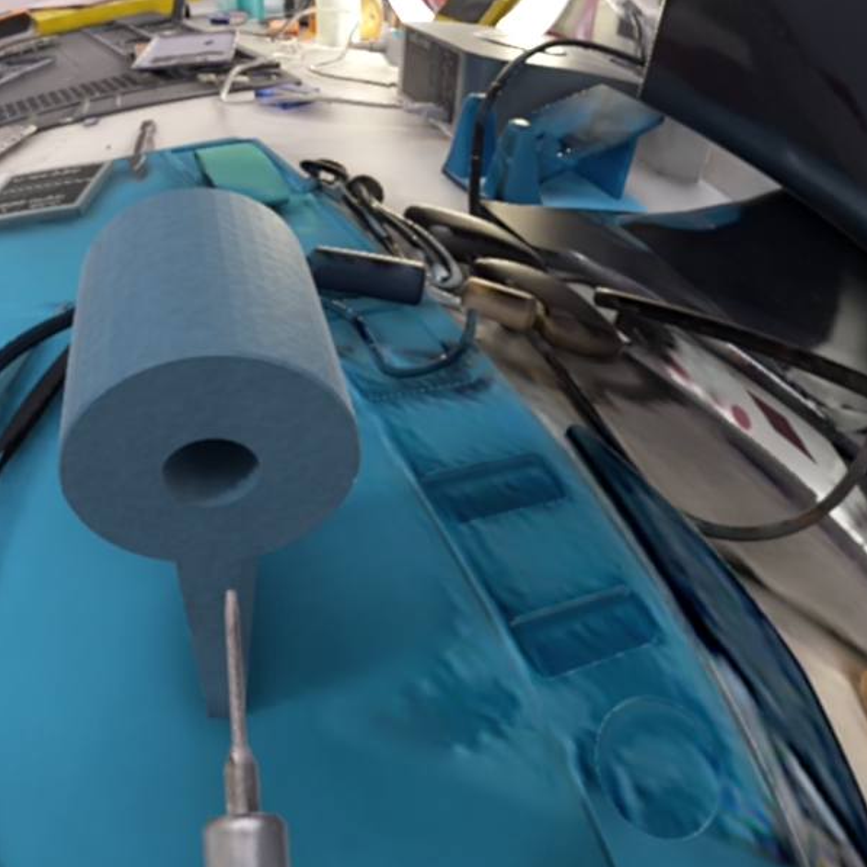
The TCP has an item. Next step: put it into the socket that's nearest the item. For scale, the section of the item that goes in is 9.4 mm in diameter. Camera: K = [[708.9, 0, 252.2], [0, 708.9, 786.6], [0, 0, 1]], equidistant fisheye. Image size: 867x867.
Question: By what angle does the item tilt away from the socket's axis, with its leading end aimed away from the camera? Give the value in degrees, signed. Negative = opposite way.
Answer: -14
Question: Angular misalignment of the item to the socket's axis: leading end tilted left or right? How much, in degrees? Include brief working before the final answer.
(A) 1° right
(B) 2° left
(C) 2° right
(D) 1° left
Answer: Leading end at (230,589)
30 mm back along its center line: (245,849)
If it were straight, that would be at (256,839)
The difference has a component of 11.6 px left
At about 9.56 px/mm, that's 11.6 / 9.56 = 1.2 mm
Its tail end leans asin(1.2 / 30) = 2° that way, so its leading end points right
So: C
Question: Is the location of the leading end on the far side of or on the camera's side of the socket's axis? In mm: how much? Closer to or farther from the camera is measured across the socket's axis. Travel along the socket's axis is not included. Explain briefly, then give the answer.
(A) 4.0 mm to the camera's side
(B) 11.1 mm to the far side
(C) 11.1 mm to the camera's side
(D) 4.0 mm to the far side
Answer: Leading end at (230,589), socket at (210,474)
Gap along the axis ≈ 15.3 mm
Pushed straight in, it lands at (221,494)
Its miss has a component of 21.4 px away from the camera
Scale that way ≈ 5.33 px/mm
Offset = 21.4 / 5.33 = 4.0 mm
So: D
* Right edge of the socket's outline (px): (261,469)
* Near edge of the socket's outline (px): (207,438)
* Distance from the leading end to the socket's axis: 4.1 mm
